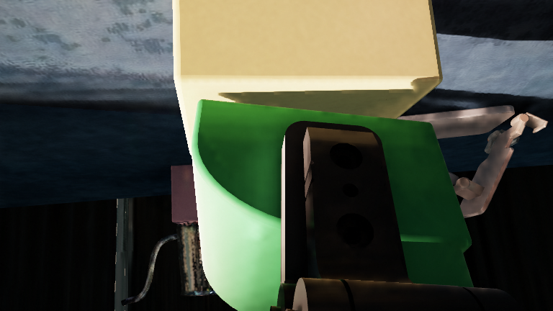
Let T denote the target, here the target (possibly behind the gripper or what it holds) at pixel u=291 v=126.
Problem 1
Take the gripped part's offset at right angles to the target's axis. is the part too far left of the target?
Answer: no

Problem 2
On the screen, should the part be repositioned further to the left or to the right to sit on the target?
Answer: It should be repositioned further to the left.

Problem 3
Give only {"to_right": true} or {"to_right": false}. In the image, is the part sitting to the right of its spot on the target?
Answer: {"to_right": true}

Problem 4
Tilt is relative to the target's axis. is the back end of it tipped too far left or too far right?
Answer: left

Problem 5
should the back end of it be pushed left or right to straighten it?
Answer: right

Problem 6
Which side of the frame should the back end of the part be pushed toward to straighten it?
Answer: Right

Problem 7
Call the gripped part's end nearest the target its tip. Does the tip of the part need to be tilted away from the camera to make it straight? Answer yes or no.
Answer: no

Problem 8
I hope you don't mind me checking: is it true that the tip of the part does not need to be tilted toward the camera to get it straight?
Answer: No

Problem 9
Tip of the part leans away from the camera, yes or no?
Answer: Yes
